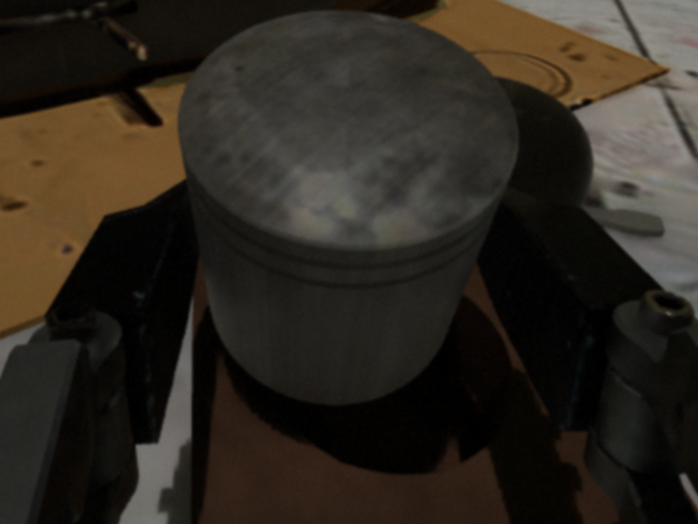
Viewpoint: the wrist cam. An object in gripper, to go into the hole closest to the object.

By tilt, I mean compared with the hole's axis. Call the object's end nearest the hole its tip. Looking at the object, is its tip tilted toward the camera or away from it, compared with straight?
away
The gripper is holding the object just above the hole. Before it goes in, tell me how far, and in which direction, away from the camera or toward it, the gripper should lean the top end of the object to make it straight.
14 degrees, away from the camera
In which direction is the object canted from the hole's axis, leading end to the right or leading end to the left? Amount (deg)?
1° left
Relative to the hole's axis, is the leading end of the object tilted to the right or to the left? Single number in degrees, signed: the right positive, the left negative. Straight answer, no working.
-1
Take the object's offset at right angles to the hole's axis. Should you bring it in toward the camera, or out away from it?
In toward the camera
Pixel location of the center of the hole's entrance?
(385, 350)
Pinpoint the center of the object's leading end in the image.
(330, 281)
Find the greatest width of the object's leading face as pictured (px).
244
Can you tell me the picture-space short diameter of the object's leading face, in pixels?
215
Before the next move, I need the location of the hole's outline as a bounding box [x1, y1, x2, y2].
[261, 262, 512, 474]
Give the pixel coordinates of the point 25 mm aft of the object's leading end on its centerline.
(336, 214)
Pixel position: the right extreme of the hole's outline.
(514, 371)
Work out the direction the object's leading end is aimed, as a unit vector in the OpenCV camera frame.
[-0.02, 0.69, 0.72]
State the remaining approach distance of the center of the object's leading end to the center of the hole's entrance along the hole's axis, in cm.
1.23 cm
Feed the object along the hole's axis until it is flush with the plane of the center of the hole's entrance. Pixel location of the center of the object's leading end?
(327, 319)
